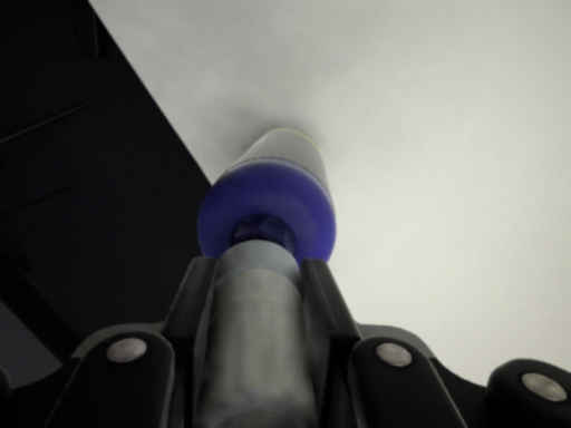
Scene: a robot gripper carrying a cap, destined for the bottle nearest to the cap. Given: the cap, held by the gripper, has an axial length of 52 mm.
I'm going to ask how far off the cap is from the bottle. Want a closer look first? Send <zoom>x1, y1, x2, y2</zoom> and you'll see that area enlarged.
<zoom>20, 108, 340, 428</zoom>
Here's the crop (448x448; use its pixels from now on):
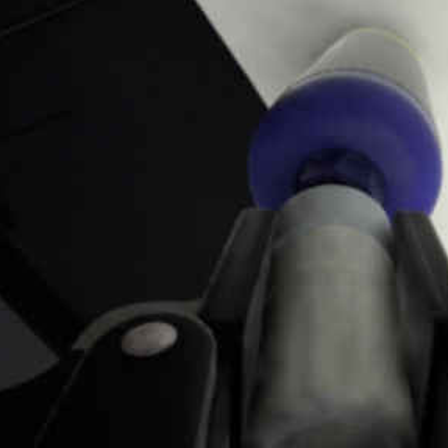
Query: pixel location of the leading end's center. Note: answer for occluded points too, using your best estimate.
(331, 241)
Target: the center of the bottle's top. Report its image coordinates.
(332, 214)
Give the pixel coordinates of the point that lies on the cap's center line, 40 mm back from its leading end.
(331, 395)
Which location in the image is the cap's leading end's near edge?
(347, 185)
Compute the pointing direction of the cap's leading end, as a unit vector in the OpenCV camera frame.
[-0.08, -0.31, 0.95]
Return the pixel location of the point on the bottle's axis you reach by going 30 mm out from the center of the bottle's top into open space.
(305, 303)
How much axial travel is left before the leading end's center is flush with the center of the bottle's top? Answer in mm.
4.5 mm
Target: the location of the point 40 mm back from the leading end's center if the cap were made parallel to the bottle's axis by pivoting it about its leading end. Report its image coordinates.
(287, 399)
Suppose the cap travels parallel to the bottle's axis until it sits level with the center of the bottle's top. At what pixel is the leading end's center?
(334, 230)
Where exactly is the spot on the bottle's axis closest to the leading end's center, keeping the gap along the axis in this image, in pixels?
(329, 224)
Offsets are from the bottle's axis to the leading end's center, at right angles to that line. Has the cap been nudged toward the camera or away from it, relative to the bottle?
Away from it
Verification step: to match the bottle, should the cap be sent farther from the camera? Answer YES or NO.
NO
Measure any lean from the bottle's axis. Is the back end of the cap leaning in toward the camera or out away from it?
toward
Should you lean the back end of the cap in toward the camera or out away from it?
away
